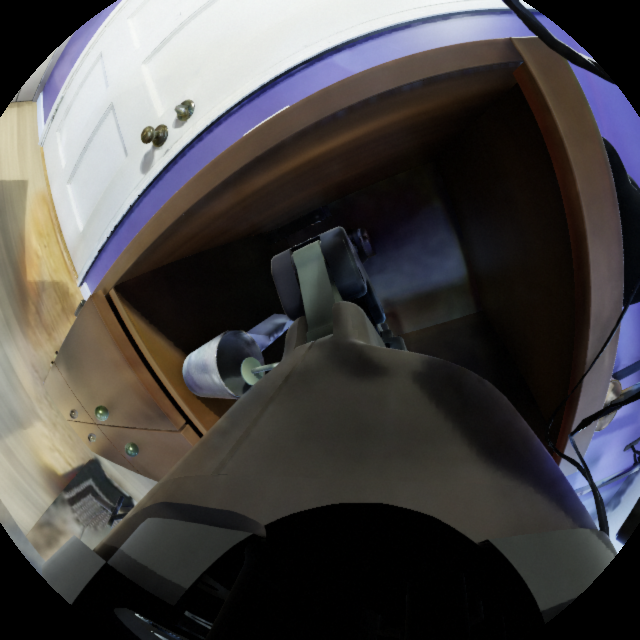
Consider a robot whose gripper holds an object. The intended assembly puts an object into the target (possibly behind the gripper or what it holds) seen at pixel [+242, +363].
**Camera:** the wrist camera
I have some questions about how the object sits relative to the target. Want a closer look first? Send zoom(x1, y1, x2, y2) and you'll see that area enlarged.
zoom(180, 280, 350, 450)
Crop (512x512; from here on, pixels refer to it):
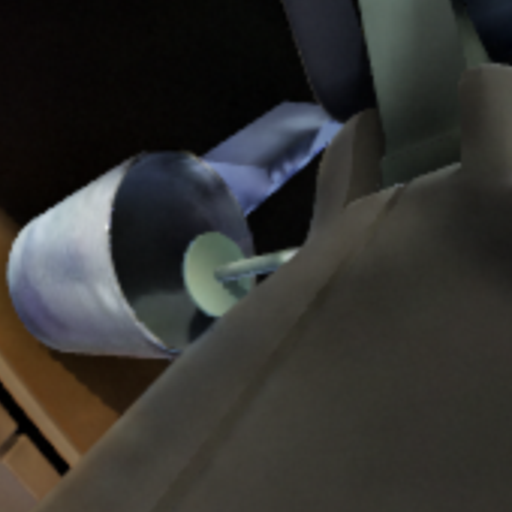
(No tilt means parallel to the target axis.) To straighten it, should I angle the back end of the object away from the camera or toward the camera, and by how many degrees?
Away from the camera, 6.2 degrees
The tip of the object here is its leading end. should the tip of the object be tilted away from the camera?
no
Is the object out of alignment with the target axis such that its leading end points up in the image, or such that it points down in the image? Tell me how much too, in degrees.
0.4 degrees up
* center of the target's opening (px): (188, 251)
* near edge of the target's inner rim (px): (114, 267)
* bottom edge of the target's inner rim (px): (214, 349)
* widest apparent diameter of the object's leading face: 85 px
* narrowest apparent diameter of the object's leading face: 62 px
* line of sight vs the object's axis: 42.2 degrees
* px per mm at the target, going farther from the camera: 2.2
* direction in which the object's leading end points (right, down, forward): [-0.82, 0.27, 0.50]
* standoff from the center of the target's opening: 10 mm
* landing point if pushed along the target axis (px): (192, 280)
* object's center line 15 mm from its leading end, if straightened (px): (252, 266)
